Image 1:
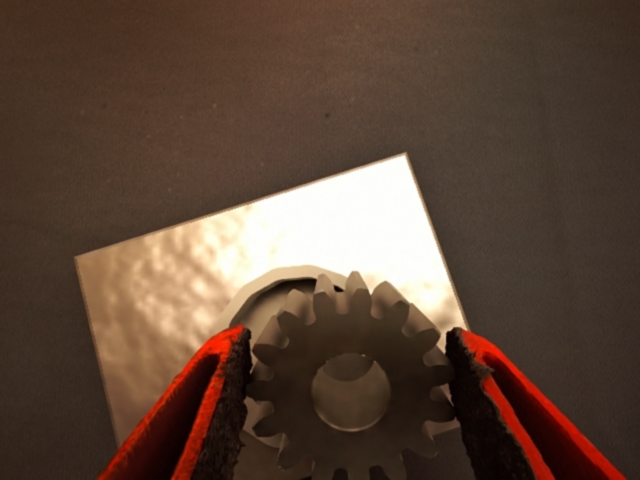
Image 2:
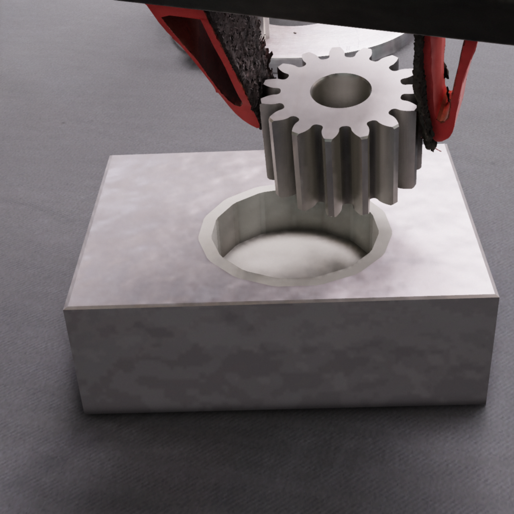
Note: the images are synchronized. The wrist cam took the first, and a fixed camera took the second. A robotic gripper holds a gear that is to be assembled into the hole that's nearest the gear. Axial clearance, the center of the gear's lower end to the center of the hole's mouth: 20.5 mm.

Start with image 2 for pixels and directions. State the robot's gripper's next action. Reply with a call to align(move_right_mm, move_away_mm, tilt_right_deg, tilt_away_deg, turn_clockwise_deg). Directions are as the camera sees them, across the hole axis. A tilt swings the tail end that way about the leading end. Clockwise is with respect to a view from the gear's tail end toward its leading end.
align(-13.9, -0.2, 2, 10, 0)

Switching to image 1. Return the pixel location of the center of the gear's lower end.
[345, 351]

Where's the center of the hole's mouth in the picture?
[300, 355]

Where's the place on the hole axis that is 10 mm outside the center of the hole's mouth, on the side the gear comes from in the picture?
[297, 360]

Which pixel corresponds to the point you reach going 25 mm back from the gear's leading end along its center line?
[350, 391]

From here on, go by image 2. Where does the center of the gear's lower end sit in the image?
[343, 166]

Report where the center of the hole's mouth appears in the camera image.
[294, 230]

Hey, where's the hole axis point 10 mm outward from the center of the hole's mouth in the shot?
[293, 200]

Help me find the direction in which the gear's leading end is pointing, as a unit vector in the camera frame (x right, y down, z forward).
[0.09, 0.72, 0.69]

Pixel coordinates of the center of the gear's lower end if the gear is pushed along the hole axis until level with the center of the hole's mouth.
[342, 229]

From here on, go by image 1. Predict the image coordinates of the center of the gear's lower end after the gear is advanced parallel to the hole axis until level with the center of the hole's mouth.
[344, 342]
